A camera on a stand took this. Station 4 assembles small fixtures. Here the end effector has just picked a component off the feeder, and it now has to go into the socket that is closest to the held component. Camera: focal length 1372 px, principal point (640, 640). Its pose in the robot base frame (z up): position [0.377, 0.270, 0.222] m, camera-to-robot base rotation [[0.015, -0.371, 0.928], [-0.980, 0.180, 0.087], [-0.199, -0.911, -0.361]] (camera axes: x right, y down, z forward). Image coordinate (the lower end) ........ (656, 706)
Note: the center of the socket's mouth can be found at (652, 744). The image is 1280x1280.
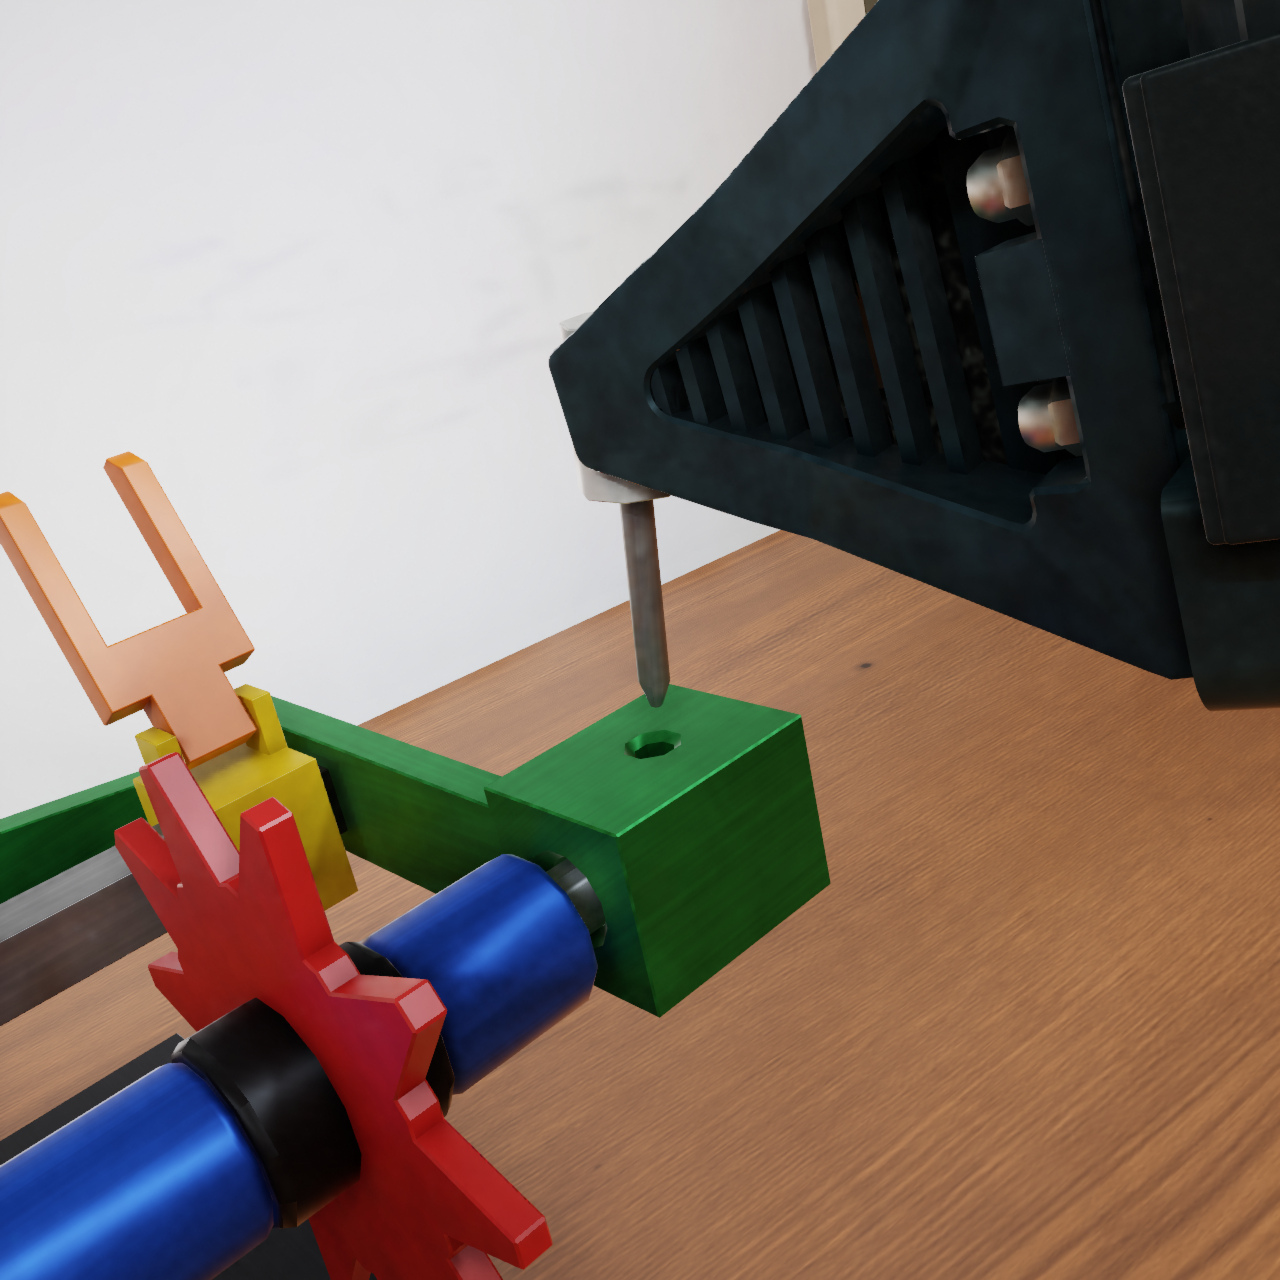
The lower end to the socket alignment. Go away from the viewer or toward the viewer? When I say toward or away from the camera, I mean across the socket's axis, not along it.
Toward
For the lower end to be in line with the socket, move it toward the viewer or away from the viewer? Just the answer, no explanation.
Toward
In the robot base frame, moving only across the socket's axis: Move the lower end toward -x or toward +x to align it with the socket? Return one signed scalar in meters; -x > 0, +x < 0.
0.0025
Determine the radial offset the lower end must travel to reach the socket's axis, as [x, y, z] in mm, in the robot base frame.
[-2.5, 1.4, 0.0]
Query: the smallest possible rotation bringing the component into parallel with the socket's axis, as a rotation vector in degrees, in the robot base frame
[-6, 1, 0]
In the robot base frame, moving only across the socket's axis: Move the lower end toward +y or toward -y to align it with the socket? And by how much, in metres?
+y, 0.0014 m
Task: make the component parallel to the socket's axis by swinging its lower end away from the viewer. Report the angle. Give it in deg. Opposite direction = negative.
-2
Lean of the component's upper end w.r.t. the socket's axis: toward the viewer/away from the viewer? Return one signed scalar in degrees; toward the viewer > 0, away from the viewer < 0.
2
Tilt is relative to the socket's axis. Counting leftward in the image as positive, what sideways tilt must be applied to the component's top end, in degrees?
6°
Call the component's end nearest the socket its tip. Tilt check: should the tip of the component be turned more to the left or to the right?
right
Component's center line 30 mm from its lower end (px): (636, 501)
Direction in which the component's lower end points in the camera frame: [0.09, 0.92, 0.39]
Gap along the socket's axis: 0.0045 m
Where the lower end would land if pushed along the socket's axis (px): (662, 734)
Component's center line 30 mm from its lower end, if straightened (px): (612, 503)
